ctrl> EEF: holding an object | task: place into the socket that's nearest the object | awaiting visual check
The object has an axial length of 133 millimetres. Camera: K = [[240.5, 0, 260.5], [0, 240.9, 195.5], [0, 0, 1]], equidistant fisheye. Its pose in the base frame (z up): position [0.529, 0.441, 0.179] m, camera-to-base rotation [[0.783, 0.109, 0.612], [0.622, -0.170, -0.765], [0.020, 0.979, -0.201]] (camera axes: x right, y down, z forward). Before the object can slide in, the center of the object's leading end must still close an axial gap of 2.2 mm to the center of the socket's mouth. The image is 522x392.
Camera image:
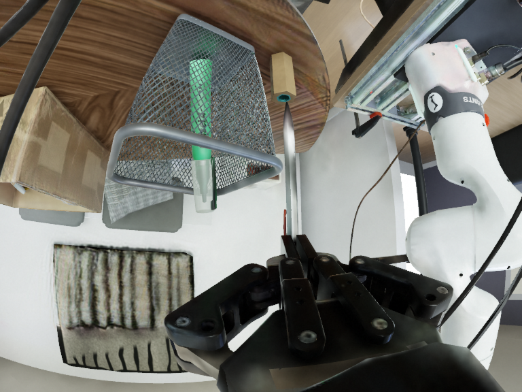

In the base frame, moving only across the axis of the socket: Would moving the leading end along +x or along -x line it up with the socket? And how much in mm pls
4 mm -x
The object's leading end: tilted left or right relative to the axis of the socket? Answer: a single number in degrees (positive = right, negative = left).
1
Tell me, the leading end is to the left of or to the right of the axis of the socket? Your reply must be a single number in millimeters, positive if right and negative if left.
2
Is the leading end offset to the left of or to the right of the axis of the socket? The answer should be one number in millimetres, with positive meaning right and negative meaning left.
2
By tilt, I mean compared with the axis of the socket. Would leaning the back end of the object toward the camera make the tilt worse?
No
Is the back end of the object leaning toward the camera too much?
No
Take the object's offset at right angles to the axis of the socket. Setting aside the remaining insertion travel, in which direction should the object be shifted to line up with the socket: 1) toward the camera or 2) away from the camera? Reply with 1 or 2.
1
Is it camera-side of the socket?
No.
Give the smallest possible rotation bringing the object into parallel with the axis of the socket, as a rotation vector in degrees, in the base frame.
[-4, -3, 0]
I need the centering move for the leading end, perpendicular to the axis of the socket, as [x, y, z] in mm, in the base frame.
[-3.7, 0.5, 0.0]
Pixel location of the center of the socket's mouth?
[283, 98]
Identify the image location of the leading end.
[286, 102]
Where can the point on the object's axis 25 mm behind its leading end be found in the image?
[288, 131]
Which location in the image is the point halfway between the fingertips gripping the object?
[292, 247]
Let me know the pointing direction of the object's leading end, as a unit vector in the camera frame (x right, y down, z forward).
[-0.02, -0.99, 0.11]
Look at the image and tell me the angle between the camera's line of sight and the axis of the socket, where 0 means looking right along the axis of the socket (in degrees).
55
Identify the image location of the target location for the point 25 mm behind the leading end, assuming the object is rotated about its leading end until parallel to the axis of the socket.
[289, 129]
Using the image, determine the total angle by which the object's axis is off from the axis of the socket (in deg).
5
